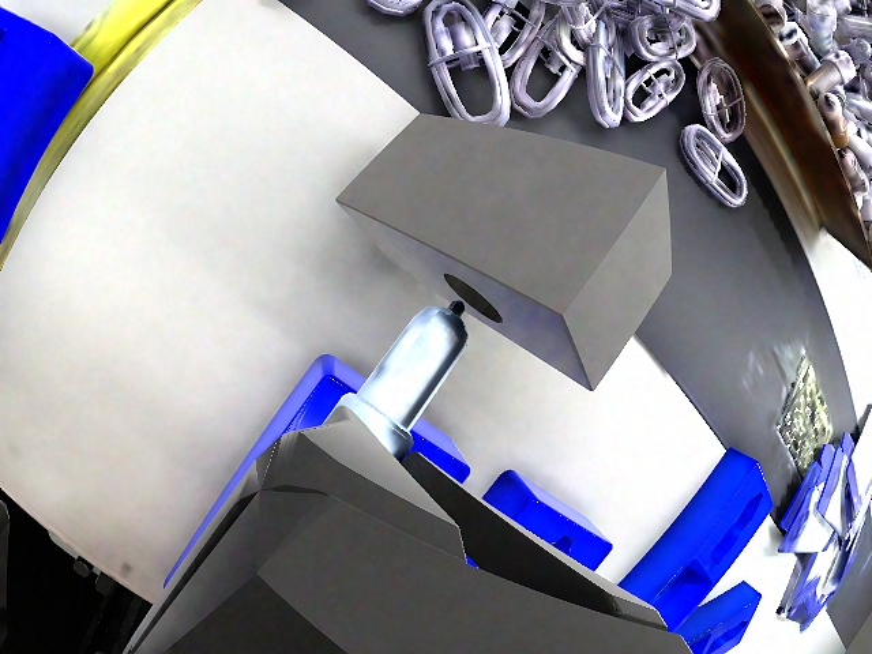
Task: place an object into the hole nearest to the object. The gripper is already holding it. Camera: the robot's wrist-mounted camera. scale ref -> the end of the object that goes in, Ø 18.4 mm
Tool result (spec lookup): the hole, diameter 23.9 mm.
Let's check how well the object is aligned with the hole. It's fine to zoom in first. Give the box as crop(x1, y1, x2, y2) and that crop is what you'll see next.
crop(310, 200, 540, 430)
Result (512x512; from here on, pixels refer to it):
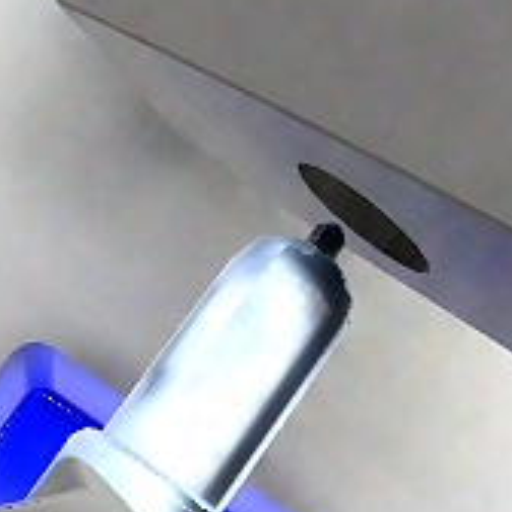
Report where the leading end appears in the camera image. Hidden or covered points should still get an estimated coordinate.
(337, 226)
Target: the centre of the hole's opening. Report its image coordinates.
(362, 218)
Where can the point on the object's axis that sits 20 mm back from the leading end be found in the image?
(254, 341)
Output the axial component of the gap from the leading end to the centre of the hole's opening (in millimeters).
3.8
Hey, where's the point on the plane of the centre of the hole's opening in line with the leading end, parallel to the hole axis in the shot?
(354, 206)
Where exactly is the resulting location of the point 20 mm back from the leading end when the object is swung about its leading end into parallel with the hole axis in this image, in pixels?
(244, 337)
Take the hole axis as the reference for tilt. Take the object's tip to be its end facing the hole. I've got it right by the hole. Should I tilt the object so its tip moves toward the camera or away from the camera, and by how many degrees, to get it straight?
Tip toward the camera, 10°
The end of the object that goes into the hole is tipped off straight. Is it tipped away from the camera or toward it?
away
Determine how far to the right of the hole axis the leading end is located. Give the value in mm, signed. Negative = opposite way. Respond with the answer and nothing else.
-2.1
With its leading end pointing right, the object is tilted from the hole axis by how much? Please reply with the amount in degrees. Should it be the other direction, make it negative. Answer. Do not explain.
-4
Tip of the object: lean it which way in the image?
Right
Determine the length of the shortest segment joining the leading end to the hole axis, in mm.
3.8
